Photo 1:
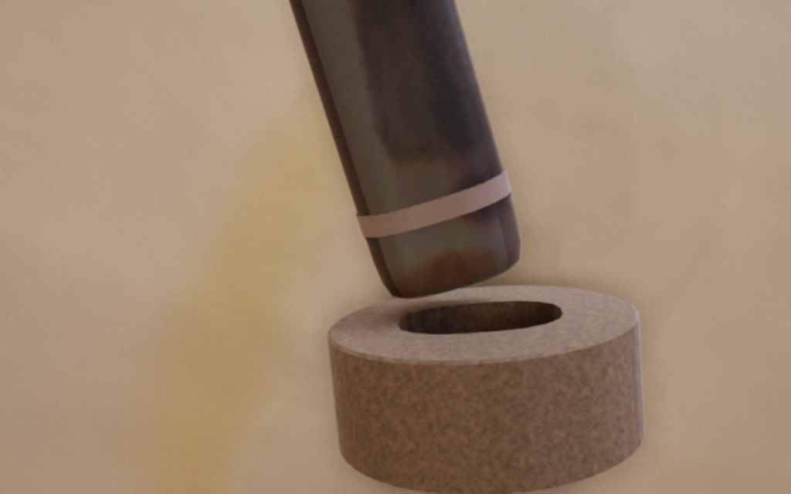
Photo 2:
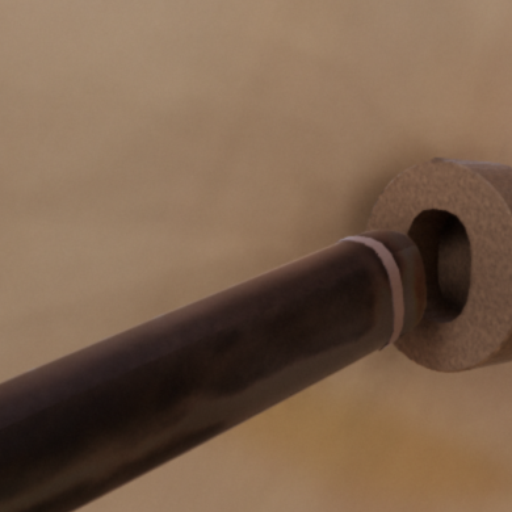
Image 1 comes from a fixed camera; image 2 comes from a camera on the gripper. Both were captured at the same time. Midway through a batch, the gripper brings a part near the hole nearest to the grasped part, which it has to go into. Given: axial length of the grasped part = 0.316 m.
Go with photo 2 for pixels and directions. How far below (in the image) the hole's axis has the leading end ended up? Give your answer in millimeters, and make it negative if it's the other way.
+2.3
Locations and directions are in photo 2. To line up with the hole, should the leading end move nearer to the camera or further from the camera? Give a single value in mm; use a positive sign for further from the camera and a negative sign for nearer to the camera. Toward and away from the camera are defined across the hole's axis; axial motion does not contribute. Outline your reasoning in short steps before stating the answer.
Photo 2: leading end at (398, 276), hole at (436, 265)
Photo 1: leading end at (456, 275), hole at (479, 316)
Let g be the gap along the axis, d the offset away from photo 2's camera, and s the offset downward in photo 2
s ≈ 2.3 mm
In photo 2 it looks 11.3 mm out along the axis: 0.65 g + 0.76 d = 11.3
In photo 1 it looks 8.9 mm out along the axis: 0.97 g + 0.23 d - 0.05 s = 8.9
Solving: g = 7.2 mm, d = 8.7 mm
Answer: -8.7
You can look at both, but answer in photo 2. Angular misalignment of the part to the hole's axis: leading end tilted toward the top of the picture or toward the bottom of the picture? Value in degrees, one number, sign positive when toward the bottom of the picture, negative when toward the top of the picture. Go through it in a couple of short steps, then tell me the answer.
Leading end at (398, 276)
50 mm back along its center line: (285, 331)
If it were straight, that would be at (268, 288)
The difference has a component of 43.8 px toward the bottom of the picture
At about 3.94 px/mm, that's 43.8 / 3.94 = 11.1 mm
Its tail end leans asin(11.1 / 50) = 13° that way, so its leading end points toward the top of the picture
Answer: -13
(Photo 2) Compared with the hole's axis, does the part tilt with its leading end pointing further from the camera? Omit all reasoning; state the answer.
Yes
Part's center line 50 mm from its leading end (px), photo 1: (384, 41)
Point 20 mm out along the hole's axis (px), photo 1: (471, 218)
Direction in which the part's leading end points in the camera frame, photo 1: [0.30, 0.93, 0.23]
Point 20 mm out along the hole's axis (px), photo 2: (390, 269)
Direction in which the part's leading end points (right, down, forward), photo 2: [0.65, -0.16, 0.74]
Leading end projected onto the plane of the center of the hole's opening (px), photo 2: (414, 275)
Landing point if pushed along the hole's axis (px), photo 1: (459, 309)
